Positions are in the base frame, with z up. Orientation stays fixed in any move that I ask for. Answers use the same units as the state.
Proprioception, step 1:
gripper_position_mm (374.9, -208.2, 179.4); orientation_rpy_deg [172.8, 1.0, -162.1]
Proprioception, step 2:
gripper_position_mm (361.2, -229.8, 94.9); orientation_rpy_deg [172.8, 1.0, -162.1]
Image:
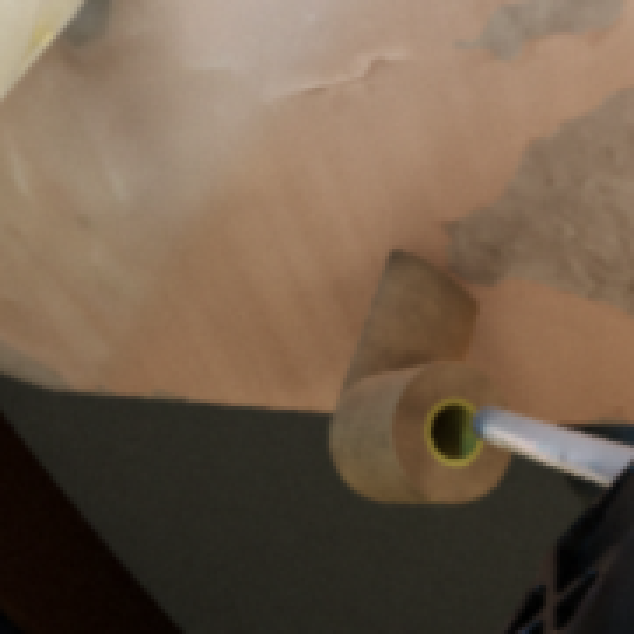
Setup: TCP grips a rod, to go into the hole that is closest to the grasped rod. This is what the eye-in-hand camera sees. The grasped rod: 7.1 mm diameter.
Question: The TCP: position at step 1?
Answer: (374.9, -208.2, 179.4)
